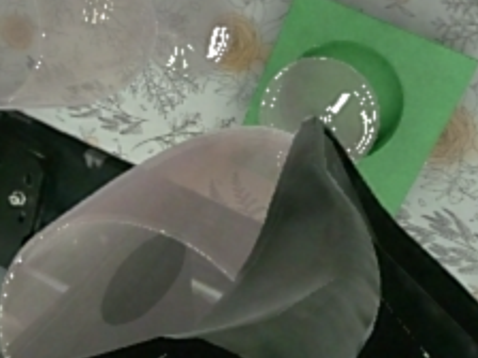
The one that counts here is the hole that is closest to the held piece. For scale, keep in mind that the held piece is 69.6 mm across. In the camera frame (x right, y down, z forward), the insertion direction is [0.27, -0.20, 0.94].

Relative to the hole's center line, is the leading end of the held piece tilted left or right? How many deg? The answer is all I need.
Right, 0.4°
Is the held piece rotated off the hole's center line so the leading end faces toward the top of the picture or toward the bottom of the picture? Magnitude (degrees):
Up, 0.9°
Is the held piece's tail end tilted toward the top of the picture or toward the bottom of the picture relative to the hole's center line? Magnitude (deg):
Down, 0.9°
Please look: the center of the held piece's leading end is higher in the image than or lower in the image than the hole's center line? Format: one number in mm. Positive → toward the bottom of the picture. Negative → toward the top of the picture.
8.4
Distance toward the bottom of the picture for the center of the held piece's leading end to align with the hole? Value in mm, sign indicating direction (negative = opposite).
-8.4
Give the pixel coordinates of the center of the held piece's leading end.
[317, 116]
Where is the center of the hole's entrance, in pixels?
[339, 102]
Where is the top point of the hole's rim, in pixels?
[341, 40]
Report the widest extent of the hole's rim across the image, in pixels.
125 px
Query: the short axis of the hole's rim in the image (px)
121 px
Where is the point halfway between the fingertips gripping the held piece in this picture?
[217, 164]
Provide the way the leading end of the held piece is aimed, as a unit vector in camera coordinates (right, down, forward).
[0.28, -0.22, 0.94]
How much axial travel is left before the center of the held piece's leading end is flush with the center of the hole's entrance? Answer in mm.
Unclear when looking along the axis: about 0 to 12 mm. A look from the side would settle it.
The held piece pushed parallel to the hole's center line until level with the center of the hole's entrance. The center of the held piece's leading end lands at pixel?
[318, 116]
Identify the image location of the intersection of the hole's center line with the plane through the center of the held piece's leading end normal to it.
[338, 103]
